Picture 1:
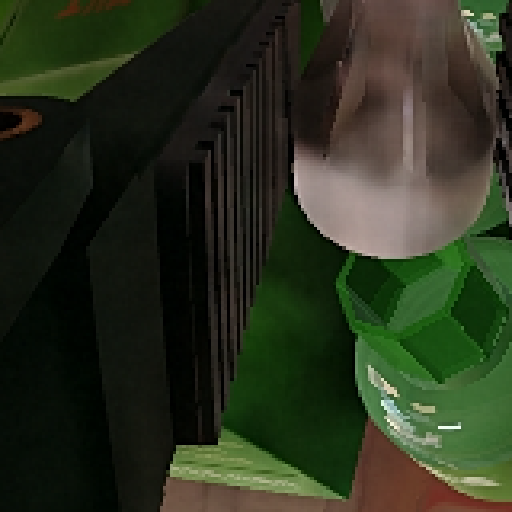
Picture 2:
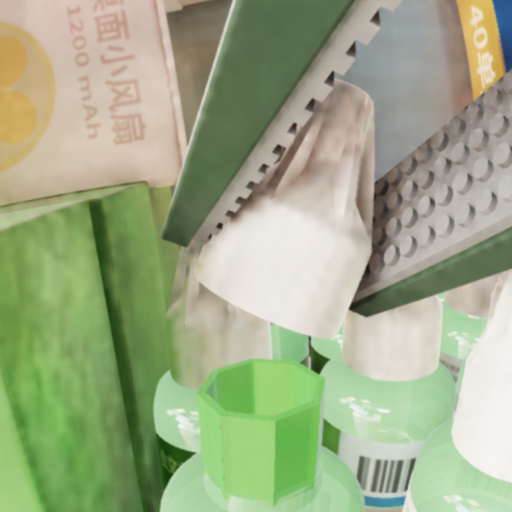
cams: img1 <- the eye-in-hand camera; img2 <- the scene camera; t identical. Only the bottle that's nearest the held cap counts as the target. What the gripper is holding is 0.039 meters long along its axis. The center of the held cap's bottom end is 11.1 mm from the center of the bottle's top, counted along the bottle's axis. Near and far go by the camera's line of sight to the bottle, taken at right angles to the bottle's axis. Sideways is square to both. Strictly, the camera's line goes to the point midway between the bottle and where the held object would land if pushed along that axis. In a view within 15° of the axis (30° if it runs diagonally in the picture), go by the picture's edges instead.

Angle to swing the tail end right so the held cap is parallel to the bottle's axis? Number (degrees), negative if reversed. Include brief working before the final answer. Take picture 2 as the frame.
Leading end at (265, 301)
30 mm back along its center line: (329, 137)
If it were straight, that would be at (248, 123)
The difference has a component of 80.7 px right
At about 6.1 px/mm, that's 80.7 / 6.1 = 13.2 mm
Its tail end leans asin(13.2 / 30) = 26° that way, so its leading end points left
Answer: -26
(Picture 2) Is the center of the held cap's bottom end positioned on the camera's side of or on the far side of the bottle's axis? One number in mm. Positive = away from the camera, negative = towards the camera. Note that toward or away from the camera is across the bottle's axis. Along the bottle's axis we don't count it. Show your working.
Picture 2: leading end at (265, 301), bottle at (262, 386)
Picture 1: leading end at (391, 174), bottle at (402, 273)
Let g be the gap along the axis, d the offset away from picture 2's camera, and s the offset to the right in picture 2
s ≈ 1.1 mm
In picture 2 it looks 14.4 mm out along the axis: 0.88 g + 0.48 d = 14.4
In picture 1 it looks 8.0 mm across the axis (right is positive): 0.75 d + 0.66 s = 8.0
Solving: g = 11.1 mm, d = 9.7 mm
Answer: 9.7
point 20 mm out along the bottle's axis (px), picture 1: (338, 201)
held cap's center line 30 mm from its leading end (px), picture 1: (401, 25)
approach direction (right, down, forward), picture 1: [0.42, 0.45, 0.79]
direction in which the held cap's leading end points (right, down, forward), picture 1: [-0.03, 0.46, 0.89]
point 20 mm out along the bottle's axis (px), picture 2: (256, 264)
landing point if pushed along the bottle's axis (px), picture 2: (268, 360)
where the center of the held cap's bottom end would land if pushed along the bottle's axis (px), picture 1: (423, 215)
